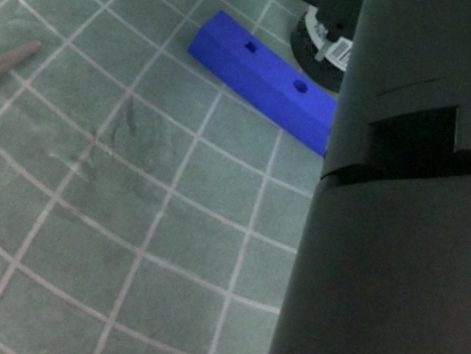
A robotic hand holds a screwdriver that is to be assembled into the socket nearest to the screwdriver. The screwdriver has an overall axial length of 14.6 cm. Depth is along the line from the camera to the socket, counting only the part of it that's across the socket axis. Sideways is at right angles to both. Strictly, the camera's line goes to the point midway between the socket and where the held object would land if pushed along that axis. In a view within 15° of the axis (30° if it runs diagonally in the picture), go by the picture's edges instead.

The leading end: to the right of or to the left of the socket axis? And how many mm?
left, 4 mm
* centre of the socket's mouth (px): (300,86)
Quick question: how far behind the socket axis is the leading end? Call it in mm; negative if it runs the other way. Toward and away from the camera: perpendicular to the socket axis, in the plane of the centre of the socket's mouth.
-6
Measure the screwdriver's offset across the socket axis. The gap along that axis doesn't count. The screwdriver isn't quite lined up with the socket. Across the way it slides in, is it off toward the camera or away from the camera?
toward
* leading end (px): (317,59)
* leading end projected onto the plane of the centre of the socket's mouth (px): (291,86)
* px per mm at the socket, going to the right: 1.6
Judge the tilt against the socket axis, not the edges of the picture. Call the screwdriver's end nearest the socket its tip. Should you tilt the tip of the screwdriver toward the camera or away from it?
away
